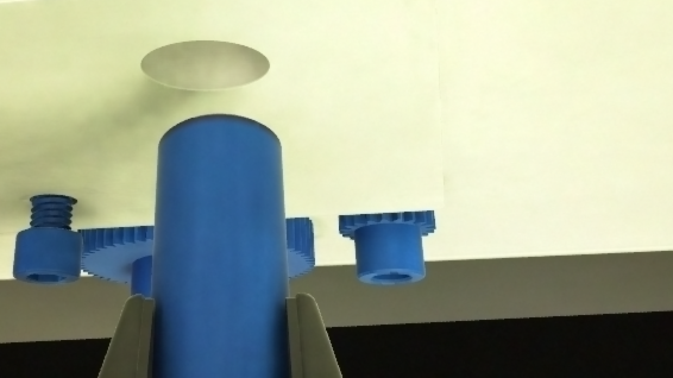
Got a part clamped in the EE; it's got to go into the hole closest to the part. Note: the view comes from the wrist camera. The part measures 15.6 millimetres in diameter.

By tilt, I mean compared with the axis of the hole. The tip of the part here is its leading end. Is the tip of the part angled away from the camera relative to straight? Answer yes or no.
yes

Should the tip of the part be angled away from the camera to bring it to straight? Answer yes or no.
no
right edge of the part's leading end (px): (281, 147)

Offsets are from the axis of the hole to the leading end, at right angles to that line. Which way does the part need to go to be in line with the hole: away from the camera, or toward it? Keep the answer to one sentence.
It needs to go away from the camera.

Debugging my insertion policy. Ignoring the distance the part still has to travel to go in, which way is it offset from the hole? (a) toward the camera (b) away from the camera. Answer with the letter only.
a
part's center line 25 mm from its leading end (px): (220, 341)
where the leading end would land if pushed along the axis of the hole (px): (219, 59)
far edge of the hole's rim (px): (205, 91)
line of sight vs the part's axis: 56 degrees
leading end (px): (219, 147)
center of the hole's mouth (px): (205, 67)
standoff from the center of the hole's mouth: 12 mm
